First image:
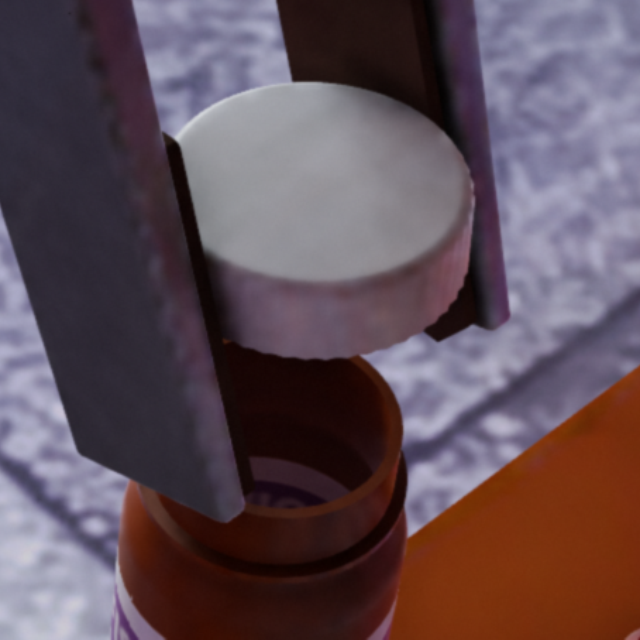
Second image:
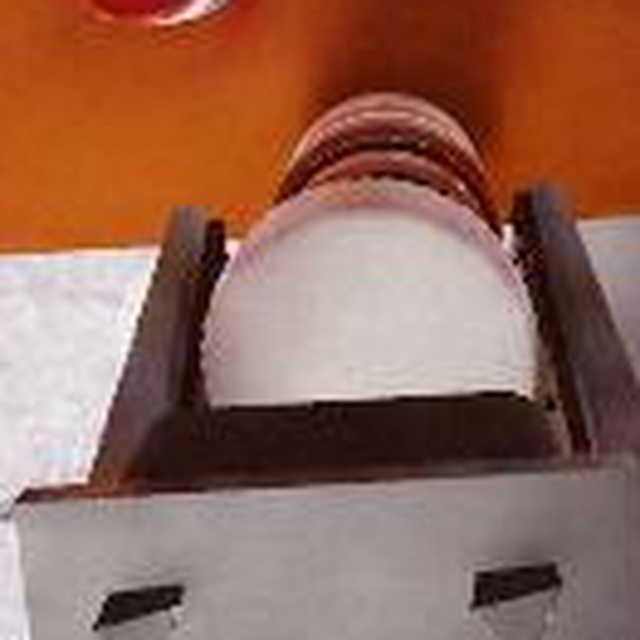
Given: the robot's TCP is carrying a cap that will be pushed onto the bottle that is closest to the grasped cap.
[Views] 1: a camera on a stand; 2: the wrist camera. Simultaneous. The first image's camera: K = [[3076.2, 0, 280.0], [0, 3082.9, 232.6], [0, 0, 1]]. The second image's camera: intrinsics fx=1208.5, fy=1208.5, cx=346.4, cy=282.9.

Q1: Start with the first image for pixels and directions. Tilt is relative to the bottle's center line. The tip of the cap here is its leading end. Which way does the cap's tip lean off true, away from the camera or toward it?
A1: Toward

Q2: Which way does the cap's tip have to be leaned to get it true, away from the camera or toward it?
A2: Away

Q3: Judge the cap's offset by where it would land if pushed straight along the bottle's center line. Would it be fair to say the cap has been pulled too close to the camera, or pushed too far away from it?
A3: pushed

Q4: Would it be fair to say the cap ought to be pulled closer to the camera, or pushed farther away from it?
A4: pulled

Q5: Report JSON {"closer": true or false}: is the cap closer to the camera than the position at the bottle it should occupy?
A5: {"closer": false}

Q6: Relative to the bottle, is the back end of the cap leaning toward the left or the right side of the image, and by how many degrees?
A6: Toward the left side, 4 degrees

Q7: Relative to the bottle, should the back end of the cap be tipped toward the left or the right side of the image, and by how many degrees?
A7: Toward the right side, 4 degrees

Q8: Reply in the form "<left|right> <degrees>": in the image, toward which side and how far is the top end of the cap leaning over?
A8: left 4

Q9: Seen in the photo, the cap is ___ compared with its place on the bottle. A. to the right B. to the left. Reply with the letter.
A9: A

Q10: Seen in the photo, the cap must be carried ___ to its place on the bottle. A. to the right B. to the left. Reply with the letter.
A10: B
